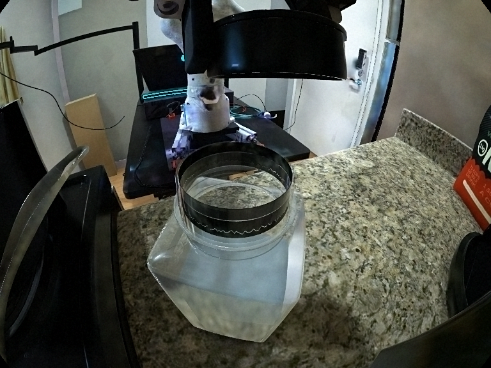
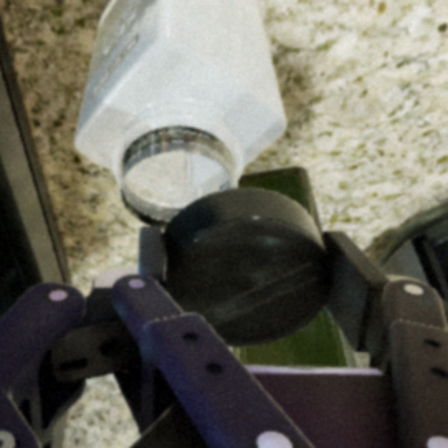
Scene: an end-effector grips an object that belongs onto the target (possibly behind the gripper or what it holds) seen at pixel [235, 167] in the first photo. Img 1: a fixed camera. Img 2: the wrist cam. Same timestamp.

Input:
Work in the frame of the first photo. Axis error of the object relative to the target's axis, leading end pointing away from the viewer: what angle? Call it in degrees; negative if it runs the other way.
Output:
-11
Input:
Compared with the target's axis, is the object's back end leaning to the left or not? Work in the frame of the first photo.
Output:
yes
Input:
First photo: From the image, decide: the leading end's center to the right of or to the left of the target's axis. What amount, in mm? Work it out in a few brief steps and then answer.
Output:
Leading end at (277, 76), target at (235, 167)
Gap along the axis ≈ 34.5 mm
Pushed straight on, it lands at (269, 150)
Its miss has a component of 33.1 px to the right
Scale that way ≈ 2.31 px/mm
Offset = 33.1 / 2.31 = 14.3 mm
=> 14.3 mm right
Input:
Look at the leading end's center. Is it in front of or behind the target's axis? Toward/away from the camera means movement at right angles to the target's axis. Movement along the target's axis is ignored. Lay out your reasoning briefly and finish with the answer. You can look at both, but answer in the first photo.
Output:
The first photo: leading end at (277, 76), target at (235, 167)
The second photo: leading end at (237, 252), target at (177, 194)
Let g be the gap along the axis, d the offset away from the first photo's camera, and s the offset to the right in the first photo
s ≈ 14.3 mm
In the first photo it looks 37.0 mm out along the axis: 0.83 g + 0.56 d - 0.06 s = 37.0
In the second photo it looks 20.0 mm out along the axis: 0.72 g - 0.6 d + 0.36 s = 20.0
Solving: g = 34.4 mm, d = 16.6 mm
=> behind
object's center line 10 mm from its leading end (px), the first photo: (276, 52)
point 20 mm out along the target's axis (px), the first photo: (235, 121)
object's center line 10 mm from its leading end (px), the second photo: (241, 272)
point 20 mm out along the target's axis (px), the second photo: (177, 232)
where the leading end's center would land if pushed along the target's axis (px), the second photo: (230, 182)
